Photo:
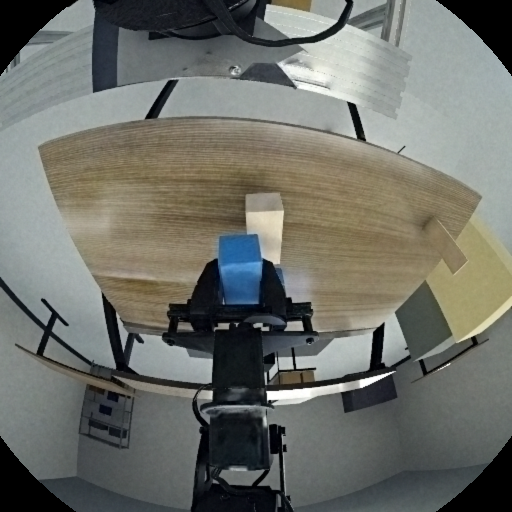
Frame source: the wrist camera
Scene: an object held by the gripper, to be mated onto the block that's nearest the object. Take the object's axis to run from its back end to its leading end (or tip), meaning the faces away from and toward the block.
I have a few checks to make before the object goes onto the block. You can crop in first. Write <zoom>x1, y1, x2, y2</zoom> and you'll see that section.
<zoom>160, 170, 310, 320</zoom>
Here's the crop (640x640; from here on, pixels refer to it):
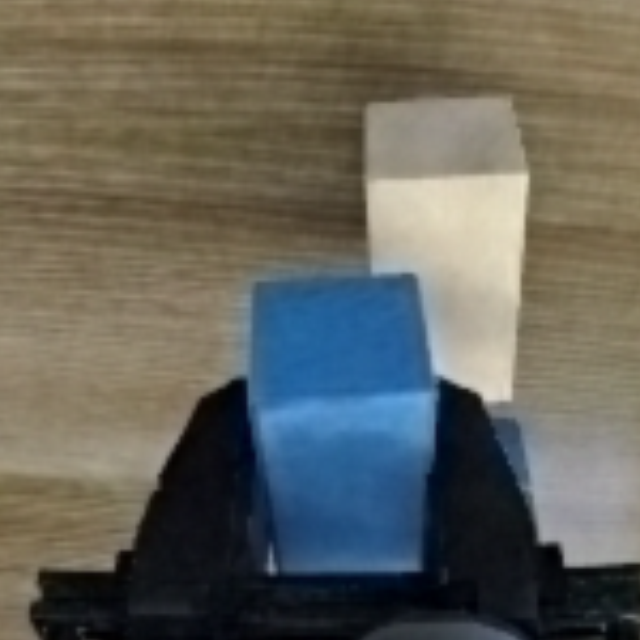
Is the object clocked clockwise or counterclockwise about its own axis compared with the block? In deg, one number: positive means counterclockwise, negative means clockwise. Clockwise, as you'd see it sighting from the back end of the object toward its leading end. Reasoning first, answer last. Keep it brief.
Across its leading end, its midline runs from (266, 392) to (414, 389)
Matched to the block, that would run from (266, 395) to (414, 387)
So it's rolled about 3° clockwise
Answer: -3
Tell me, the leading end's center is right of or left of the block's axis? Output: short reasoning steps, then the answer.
Leading end at (340, 391), block at (446, 304)
Gap along the axis ≈ 16.2 mm
Pushed straight on, it lands at (341, 334)
Its miss has a component of 105.9 px left
Scale that way ≈ 4.89 px/mm
Offset = 105.9 / 4.89 = 21.7 mm
Answer: Left
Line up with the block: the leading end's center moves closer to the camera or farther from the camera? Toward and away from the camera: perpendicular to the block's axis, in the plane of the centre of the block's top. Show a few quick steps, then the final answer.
Leading end at (340, 391), block at (446, 304)
Gap along the axis ≈ 16.2 mm
Pushed straight on, it lands at (341, 334)
Its miss has a component of 26.9 px farther from the camera
Scale that way ≈ 3.63 px/mm
Offset = 26.9 / 3.63 = 7.4 mm
Answer: Closer
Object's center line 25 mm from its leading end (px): (340, 493)
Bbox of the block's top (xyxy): [364, 173, 529, 410]
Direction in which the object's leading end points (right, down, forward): [-0.05, -0.71, 0.70]
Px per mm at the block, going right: 4.9
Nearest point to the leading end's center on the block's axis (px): (452, 360)
